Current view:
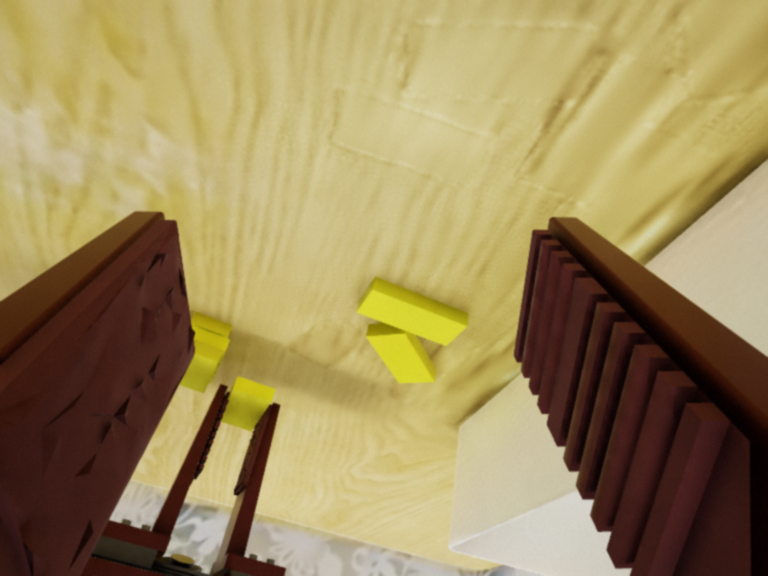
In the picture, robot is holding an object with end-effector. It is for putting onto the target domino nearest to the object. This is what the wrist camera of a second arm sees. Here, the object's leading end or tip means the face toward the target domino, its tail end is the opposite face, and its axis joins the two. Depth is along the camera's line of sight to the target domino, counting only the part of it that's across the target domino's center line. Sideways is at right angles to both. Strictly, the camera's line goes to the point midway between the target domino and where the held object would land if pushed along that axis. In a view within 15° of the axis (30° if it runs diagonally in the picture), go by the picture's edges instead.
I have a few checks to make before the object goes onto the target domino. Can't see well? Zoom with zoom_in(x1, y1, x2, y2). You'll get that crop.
zoom_in(120, 240, 390, 510)
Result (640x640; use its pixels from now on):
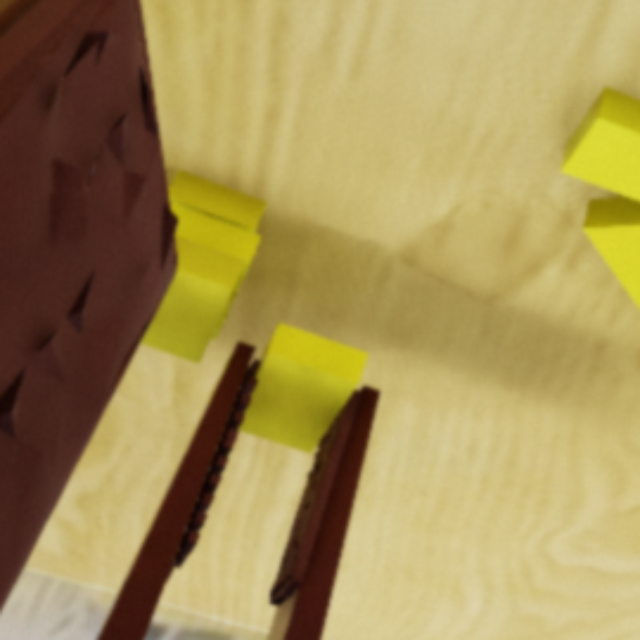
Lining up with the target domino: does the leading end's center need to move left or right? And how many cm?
3.16 cm left
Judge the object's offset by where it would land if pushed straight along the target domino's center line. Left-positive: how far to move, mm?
31.6 mm
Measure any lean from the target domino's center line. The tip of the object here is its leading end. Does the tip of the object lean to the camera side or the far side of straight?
It leans to the far side, by 2°.
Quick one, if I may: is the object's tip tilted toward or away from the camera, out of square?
Away
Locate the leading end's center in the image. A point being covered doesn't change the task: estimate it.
(301, 377)
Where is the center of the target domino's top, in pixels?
(171, 313)
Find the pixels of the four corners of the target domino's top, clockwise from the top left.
(138, 255), (234, 289), (200, 365), (114, 335)
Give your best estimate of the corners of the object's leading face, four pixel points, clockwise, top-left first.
(278, 321), (369, 352), (321, 426), (240, 399)
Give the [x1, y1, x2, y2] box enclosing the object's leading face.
[240, 321, 369, 426]
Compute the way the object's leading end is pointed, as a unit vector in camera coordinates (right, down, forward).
[0.16, -0.76, 0.63]
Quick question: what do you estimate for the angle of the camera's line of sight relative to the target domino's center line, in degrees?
67
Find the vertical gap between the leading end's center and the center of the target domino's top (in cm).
0.39
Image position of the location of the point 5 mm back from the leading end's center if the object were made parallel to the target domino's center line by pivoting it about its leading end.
(294, 397)
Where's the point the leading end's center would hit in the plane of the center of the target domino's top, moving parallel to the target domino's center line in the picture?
(307, 361)
